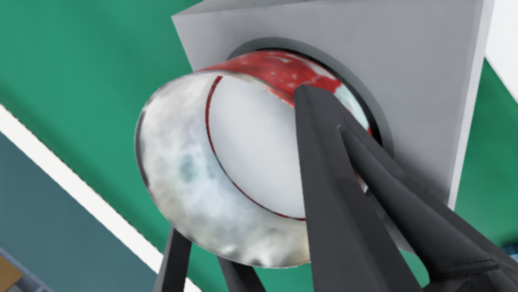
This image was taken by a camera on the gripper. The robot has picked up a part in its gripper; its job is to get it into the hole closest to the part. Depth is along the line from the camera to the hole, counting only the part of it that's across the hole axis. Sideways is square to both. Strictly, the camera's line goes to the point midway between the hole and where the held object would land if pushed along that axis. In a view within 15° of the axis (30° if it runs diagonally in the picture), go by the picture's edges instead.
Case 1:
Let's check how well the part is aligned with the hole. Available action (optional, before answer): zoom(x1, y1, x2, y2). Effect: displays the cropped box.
zoom(190, 10, 470, 290)
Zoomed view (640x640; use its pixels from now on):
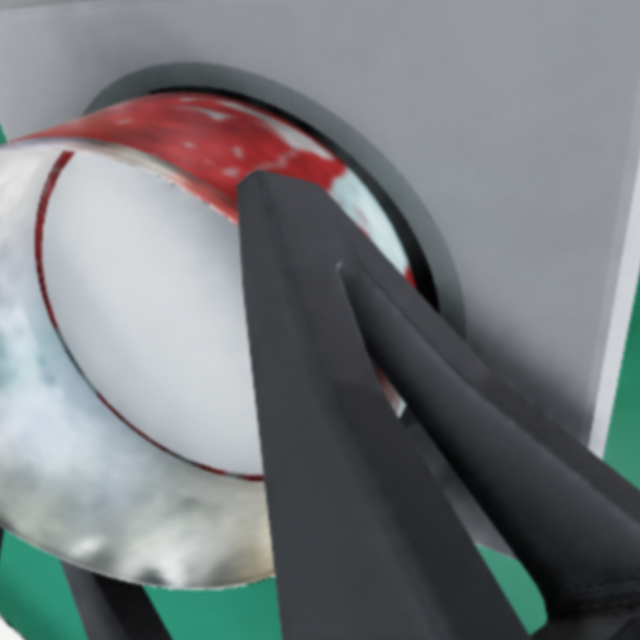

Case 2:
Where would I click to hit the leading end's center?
(202, 305)

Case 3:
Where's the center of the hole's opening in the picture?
(235, 277)

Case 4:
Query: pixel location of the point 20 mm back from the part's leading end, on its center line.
(149, 351)

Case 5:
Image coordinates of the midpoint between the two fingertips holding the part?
(108, 320)

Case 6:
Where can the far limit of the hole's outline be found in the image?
(163, 352)

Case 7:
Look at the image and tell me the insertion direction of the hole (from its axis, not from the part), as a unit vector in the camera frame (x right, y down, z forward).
[0.59, -0.59, 0.55]

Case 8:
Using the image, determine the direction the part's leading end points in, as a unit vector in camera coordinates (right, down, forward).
[0.52, -0.42, 0.74]

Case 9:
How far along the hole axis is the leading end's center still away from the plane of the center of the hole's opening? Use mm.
12 mm

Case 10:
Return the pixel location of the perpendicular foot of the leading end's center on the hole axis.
(203, 311)

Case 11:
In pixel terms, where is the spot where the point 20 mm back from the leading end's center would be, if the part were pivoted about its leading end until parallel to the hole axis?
(141, 369)

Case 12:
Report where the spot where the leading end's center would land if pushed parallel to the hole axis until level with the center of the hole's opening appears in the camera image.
(234, 270)

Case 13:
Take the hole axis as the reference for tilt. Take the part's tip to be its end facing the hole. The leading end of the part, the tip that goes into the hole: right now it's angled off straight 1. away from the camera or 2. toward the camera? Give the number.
1

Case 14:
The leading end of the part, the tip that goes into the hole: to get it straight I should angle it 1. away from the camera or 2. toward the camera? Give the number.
2

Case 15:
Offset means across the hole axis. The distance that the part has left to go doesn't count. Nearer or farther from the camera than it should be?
nearer

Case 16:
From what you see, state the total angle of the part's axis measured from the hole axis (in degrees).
15
